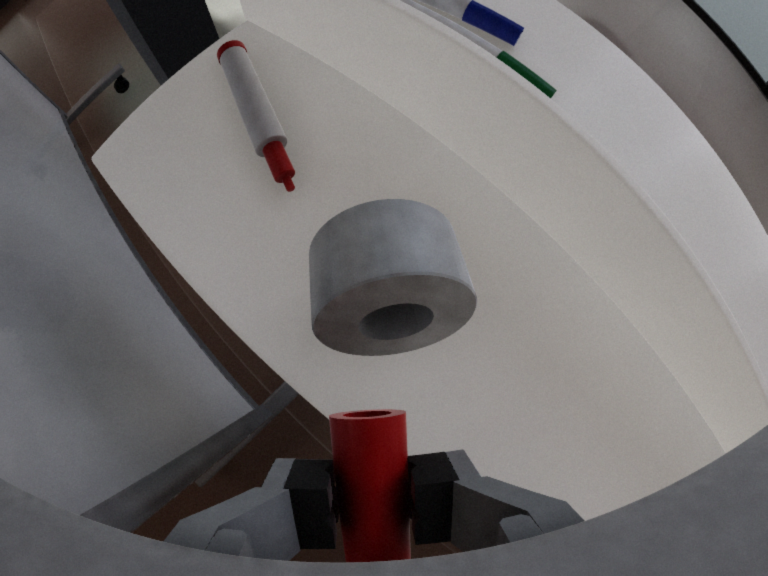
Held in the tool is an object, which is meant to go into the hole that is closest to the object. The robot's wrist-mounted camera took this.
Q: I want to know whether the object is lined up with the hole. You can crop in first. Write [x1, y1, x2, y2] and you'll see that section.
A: [150, 126, 600, 576]
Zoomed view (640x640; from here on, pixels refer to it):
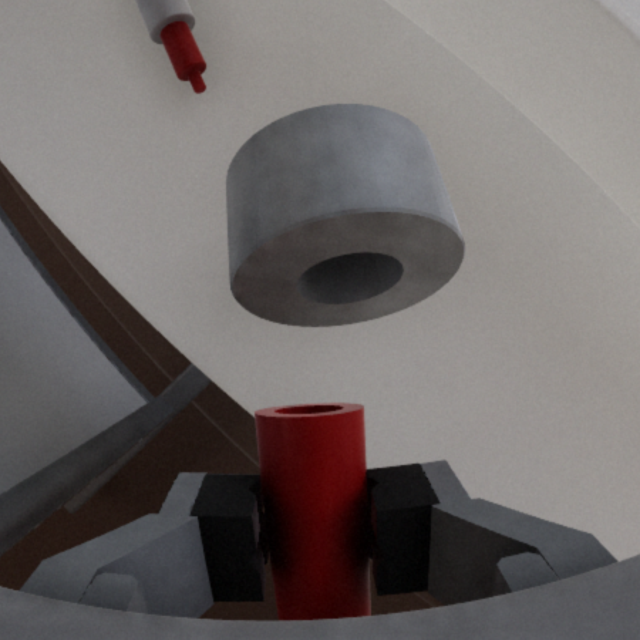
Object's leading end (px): [309, 409]
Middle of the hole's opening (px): [350, 280]
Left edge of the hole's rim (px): [296, 288]
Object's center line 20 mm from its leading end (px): [316, 517]
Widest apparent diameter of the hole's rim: 108 px
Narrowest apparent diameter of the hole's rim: 48 px
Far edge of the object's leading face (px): [313, 403]
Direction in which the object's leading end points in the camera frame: [-0.06, -0.97, 0.24]
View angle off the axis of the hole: 64°
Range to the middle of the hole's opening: 9.7 cm
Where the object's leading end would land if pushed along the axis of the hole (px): [292, 286]
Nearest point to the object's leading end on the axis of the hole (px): [372, 400]
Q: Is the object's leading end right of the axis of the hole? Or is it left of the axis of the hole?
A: Left
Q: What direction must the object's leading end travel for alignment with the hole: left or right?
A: Right
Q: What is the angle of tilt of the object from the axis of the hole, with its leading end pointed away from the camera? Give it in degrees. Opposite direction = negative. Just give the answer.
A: -19
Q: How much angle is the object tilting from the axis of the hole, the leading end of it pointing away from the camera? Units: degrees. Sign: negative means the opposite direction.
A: -19
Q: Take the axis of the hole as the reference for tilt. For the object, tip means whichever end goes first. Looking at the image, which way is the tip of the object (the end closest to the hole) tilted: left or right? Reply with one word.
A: right
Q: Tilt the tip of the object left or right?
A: Left
